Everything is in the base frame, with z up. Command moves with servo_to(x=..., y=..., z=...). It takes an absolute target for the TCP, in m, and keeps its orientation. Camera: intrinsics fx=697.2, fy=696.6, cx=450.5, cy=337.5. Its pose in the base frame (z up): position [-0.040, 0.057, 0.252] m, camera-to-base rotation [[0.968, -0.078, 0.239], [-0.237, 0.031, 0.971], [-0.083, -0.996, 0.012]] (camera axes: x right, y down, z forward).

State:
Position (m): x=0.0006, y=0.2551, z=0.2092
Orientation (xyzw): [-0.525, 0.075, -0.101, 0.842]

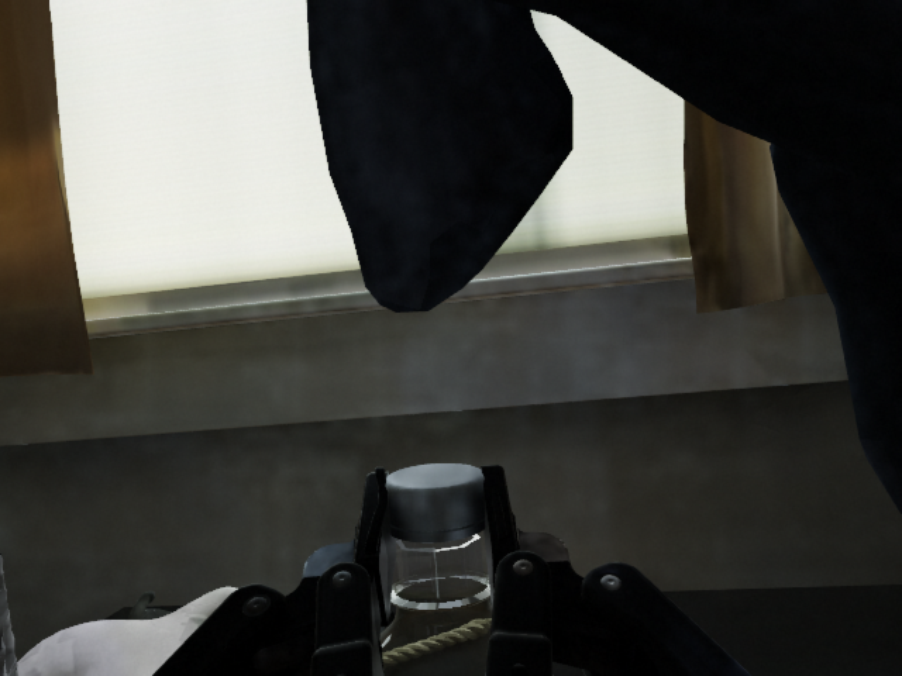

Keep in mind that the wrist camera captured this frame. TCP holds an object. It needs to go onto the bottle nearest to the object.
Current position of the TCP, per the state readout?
x=0.0006, y=0.2551, z=0.2092

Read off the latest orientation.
[-0.525, 0.075, -0.101, 0.842]
